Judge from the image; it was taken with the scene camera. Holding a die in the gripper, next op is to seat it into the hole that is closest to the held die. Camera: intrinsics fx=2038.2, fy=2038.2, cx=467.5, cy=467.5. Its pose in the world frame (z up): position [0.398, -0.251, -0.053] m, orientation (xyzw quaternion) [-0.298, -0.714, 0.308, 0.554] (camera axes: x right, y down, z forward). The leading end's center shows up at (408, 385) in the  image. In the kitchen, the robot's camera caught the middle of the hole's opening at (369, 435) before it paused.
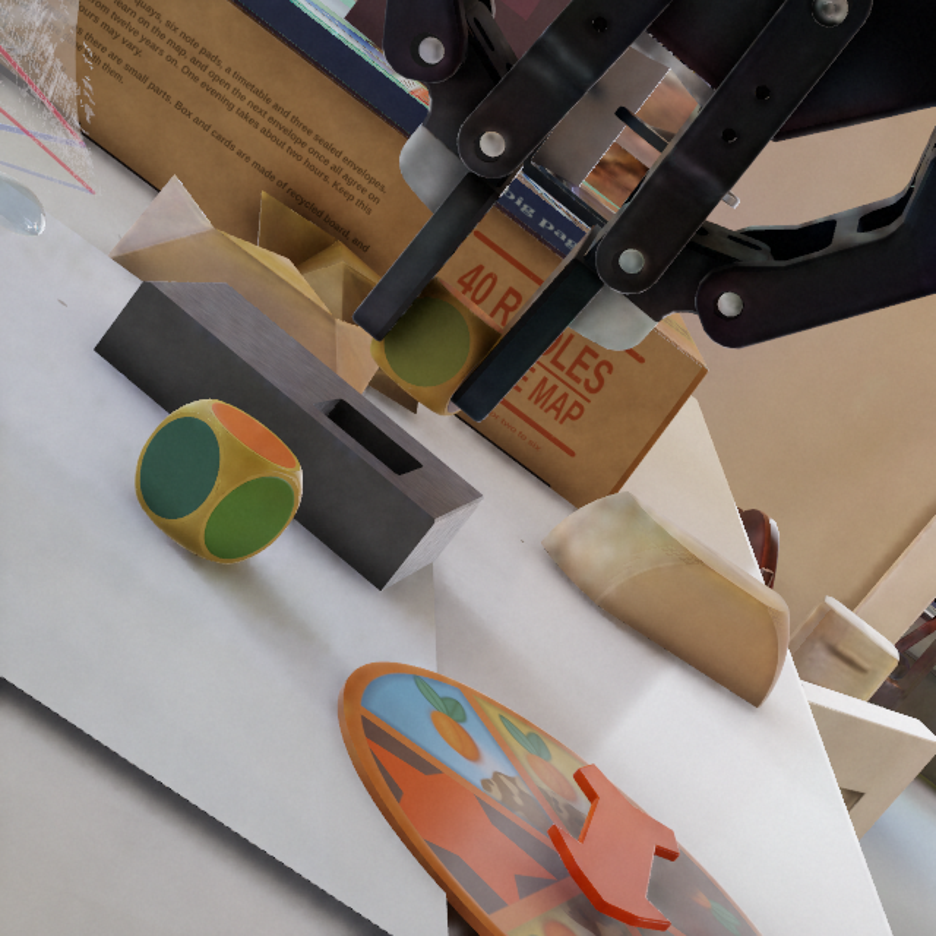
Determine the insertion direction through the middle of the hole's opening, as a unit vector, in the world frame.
[0.00, 0.00, -1.00]
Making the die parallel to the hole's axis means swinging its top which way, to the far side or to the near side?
Near side
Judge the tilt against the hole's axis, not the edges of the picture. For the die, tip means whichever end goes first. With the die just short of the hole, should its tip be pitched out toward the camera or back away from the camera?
Back away from the camera
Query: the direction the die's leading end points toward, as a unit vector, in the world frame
[0.05, -0.03, -1.00]
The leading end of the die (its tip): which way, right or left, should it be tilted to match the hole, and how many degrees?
Right, 2°
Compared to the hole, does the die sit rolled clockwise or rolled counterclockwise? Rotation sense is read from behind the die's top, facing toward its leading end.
Clockwise
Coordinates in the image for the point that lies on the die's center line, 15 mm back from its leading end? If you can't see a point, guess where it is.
(459, 324)
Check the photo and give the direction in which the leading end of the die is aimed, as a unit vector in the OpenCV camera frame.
[-0.64, 0.75, 0.15]
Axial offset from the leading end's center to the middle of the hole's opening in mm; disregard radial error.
12.3 mm
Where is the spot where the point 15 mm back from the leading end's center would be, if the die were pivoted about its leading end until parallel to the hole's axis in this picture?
(456, 323)
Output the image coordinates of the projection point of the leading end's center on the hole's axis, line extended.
(408, 385)
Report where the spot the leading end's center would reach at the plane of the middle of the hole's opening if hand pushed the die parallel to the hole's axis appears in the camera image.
(369, 435)
